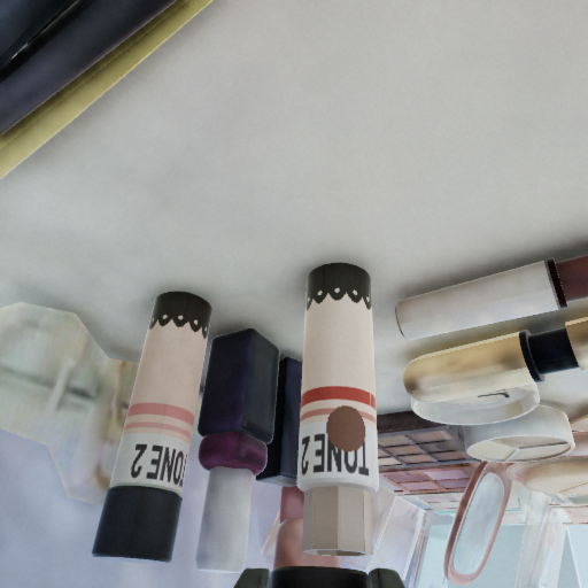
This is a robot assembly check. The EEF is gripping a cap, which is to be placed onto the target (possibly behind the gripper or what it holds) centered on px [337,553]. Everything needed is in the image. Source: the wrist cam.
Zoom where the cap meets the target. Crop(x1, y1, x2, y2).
crop(220, 388, 420, 588)
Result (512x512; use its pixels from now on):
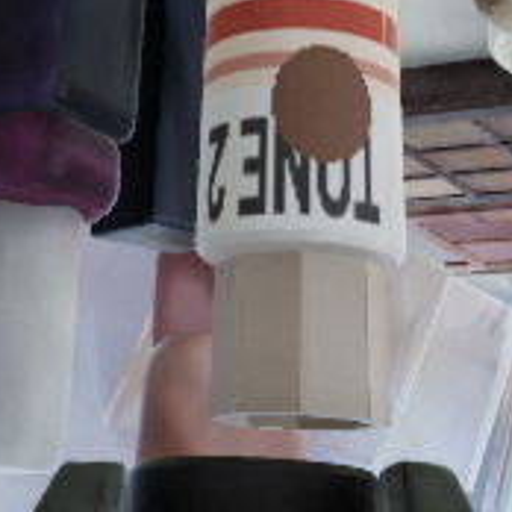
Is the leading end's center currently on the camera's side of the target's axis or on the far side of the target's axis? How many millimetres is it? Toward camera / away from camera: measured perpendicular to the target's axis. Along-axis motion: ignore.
Unclear from this view: somewhere between 15 mm to the camera's side and 4 mm to the camera's side. A closer look or another angle would help.
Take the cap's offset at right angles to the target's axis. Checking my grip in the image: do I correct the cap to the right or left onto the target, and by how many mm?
Right, 4 mm
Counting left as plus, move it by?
-4 mm
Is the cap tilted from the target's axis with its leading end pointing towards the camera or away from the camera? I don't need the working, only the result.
Away
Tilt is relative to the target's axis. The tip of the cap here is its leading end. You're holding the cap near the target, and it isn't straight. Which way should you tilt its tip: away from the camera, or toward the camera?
toward
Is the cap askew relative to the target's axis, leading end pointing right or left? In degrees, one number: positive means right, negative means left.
-1
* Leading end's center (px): (255, 469)
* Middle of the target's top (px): (299, 423)
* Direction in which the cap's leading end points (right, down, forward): [0.04, -0.82, 0.57]
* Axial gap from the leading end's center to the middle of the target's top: 4 mm
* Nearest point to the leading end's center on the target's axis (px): (299, 478)
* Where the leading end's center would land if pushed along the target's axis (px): (256, 411)
